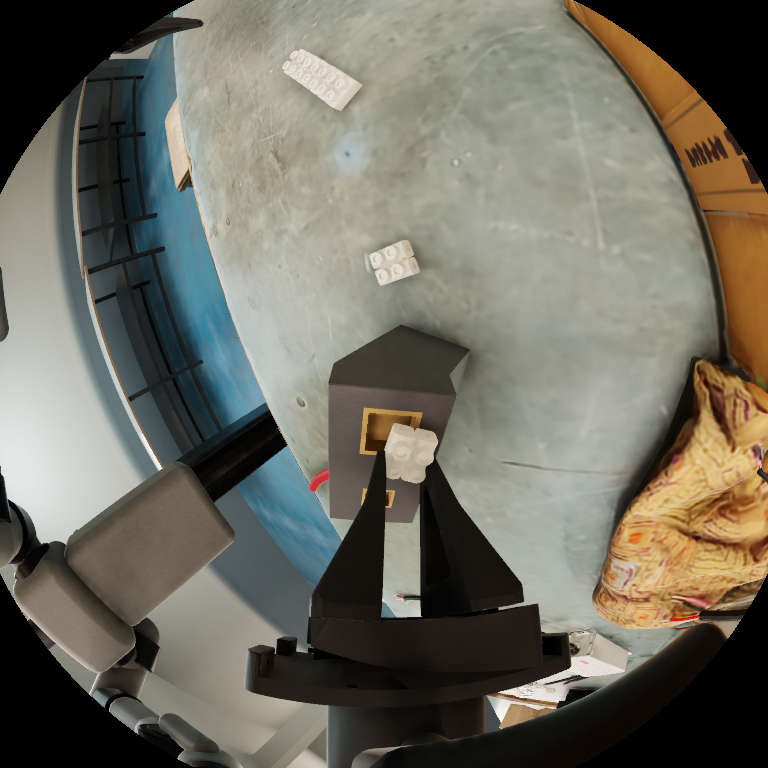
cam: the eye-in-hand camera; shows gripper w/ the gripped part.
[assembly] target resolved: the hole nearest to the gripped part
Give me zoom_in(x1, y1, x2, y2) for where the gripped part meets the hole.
zoom_in(330, 370, 500, 540)
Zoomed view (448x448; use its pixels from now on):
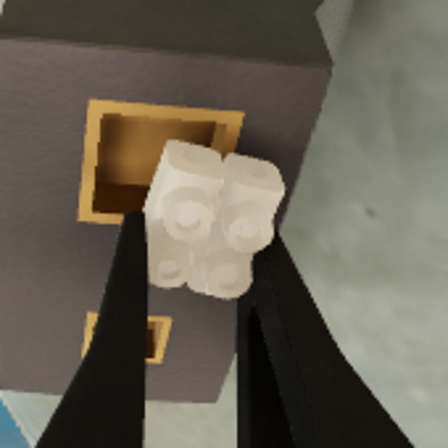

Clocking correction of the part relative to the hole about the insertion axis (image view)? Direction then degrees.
CCW 10 deg

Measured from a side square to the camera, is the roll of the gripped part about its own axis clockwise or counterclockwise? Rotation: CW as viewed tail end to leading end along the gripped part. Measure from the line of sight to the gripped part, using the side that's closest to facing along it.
Clockwise

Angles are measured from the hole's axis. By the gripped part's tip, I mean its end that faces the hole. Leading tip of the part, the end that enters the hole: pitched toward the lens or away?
Away

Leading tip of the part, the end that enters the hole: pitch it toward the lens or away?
Toward the lens

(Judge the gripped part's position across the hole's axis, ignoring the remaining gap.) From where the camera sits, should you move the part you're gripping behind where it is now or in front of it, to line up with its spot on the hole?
In front

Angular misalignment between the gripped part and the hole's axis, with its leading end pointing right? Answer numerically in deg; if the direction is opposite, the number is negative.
-2

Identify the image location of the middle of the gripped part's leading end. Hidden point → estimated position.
(200, 205)

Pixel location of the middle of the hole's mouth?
(156, 170)

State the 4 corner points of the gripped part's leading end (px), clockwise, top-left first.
(166, 137), (275, 163), (231, 264), (129, 244)

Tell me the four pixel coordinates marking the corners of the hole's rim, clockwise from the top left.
(102, 113), (227, 123), (204, 220), (91, 212)

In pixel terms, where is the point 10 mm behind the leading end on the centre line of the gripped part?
(206, 237)

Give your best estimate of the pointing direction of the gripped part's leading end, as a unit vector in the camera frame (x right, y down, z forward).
[-0.04, -0.36, 0.93]

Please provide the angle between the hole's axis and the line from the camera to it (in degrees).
43°

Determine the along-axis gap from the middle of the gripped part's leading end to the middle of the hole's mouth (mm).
4.6 mm

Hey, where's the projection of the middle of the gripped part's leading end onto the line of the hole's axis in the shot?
(156, 187)

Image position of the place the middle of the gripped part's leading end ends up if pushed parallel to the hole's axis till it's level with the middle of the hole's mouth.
(199, 187)
